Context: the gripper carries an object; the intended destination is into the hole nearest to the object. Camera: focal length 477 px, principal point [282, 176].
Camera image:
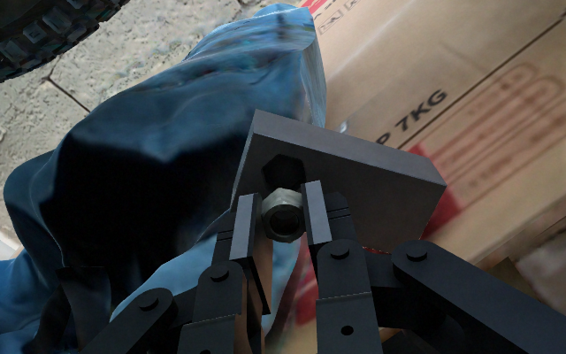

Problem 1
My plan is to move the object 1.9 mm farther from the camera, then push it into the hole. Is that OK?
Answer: No. Tilt the object's rear end 3° farther from the camera, pivoting on its leading end. Then make that move, and push it straight in.
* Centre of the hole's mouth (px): [283, 175]
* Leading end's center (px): [284, 207]
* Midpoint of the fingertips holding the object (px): [286, 221]
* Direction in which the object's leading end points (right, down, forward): [-0.01, -0.41, 0.91]
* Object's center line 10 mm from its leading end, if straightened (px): [285, 223]
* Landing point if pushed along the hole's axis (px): [283, 171]
